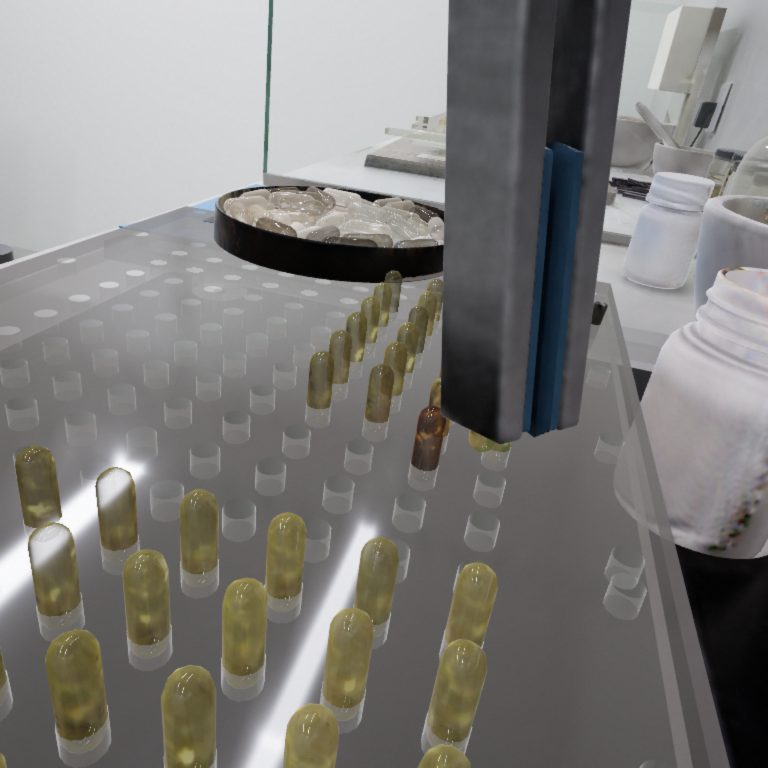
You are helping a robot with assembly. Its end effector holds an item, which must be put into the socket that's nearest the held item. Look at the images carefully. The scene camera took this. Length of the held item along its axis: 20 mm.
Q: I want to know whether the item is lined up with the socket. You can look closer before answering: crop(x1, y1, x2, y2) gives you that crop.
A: crop(410, 410, 510, 510)
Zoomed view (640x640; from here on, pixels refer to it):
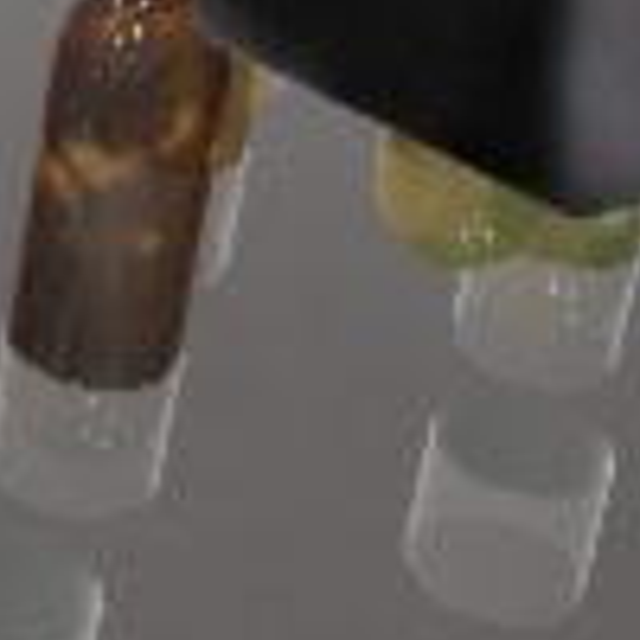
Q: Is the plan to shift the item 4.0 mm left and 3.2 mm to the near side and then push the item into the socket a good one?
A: Not yet. That move goes the wrong way. Shift the item 4.0 mm right and 3.2 mm to the near side. Then slide it straight in.
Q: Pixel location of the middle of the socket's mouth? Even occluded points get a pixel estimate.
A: (523, 442)
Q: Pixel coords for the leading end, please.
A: (447, 256)
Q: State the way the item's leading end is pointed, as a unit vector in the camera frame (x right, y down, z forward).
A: [-0.12, 0.89, 0.45]
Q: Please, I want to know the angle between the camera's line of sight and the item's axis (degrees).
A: 59
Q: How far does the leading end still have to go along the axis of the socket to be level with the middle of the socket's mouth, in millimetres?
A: 4.7 mm
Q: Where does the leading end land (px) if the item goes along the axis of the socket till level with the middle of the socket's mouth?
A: (423, 367)
